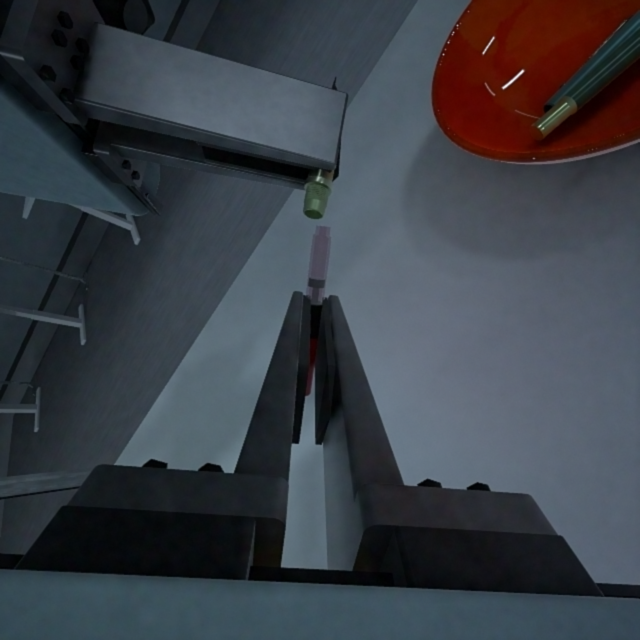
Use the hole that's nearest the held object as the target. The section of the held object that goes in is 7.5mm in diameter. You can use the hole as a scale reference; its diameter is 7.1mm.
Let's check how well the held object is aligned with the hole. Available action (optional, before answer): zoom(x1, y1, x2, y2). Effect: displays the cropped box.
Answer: zoom(280, 180, 400, 300)
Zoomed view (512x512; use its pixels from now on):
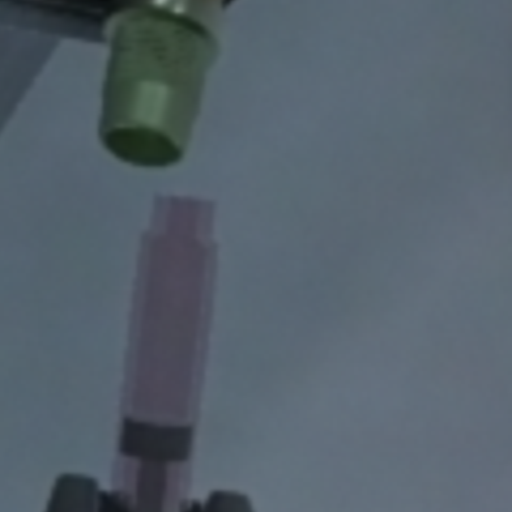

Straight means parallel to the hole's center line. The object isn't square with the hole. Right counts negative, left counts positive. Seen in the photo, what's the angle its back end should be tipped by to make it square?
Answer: 5°

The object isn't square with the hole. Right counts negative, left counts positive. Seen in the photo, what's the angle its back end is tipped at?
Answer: -5°

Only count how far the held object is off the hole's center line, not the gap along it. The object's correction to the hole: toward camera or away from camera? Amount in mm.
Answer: Away from camera, 4.2 mm.

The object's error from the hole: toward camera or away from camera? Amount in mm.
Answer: Toward camera, 4.2 mm.

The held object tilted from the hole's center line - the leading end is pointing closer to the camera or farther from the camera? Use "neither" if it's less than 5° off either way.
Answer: closer

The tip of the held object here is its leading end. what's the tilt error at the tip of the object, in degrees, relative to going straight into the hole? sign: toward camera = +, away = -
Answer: +24°
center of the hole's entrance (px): (141, 147)
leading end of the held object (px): (185, 197)
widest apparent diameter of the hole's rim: 79 px
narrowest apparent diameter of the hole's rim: 35 px
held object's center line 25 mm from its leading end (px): (152, 475)
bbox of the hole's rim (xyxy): [103, 127, 180, 166]
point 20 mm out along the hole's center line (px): (100, 356)
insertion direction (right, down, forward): [0.18, -0.98, 0.13]
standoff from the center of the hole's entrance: 5.6 mm
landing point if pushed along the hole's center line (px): (197, 137)
